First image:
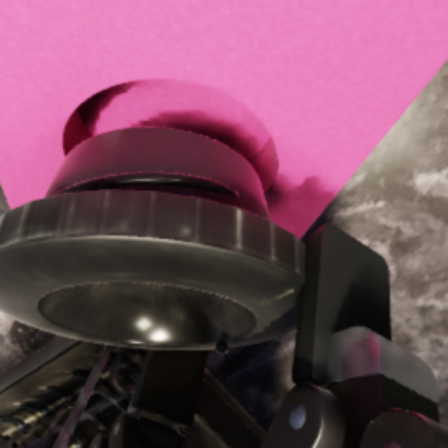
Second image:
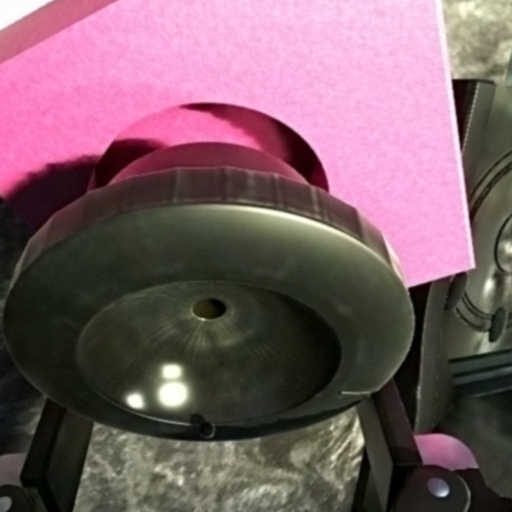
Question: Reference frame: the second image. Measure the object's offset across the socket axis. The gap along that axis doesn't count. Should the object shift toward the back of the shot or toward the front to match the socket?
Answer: Toward the back
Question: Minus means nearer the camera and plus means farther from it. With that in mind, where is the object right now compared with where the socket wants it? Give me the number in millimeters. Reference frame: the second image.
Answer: -3.0 mm
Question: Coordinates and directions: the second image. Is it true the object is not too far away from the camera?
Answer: Yes
